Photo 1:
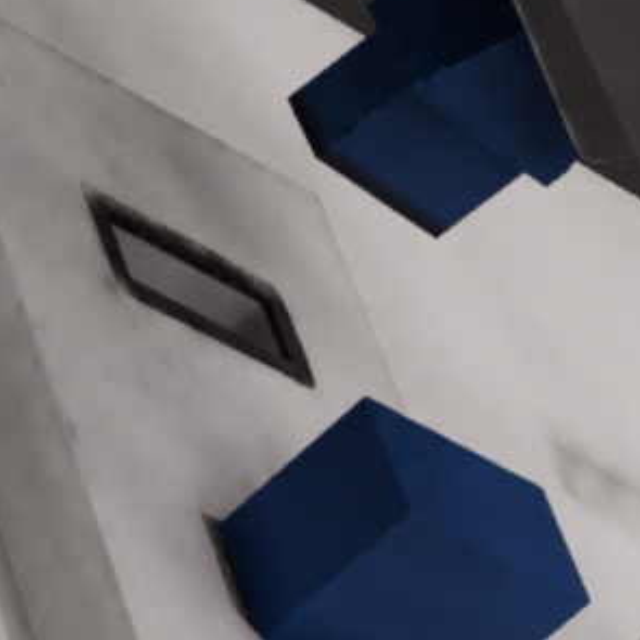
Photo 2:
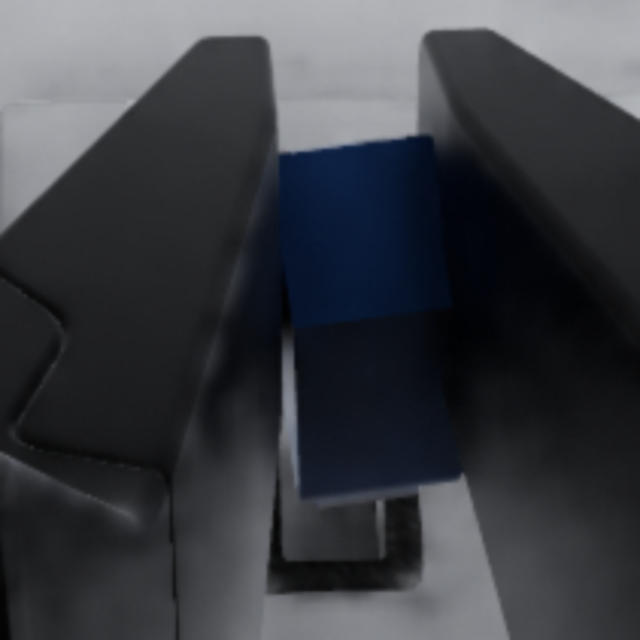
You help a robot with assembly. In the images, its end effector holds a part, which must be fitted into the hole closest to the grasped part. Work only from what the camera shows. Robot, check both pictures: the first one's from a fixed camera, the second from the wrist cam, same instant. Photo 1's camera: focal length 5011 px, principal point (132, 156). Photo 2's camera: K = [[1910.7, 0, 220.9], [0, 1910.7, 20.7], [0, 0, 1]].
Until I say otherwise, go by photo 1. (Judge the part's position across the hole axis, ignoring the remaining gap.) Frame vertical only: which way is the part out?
Toward the bottom
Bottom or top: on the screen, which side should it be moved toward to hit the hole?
top
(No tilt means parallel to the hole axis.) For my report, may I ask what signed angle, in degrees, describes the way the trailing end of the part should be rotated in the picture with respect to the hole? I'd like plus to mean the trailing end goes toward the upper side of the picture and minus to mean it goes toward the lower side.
+5°
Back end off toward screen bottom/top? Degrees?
Toward screen bottom, 5°
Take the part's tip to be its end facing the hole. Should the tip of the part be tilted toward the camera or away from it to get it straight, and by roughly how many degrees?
Away from the camera, 5°
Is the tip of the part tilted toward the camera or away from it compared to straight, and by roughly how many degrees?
Toward the camera, 5°
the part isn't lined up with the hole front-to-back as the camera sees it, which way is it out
back, away from the camera
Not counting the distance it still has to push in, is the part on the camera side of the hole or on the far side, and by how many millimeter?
On the far side, 1.4 mm.
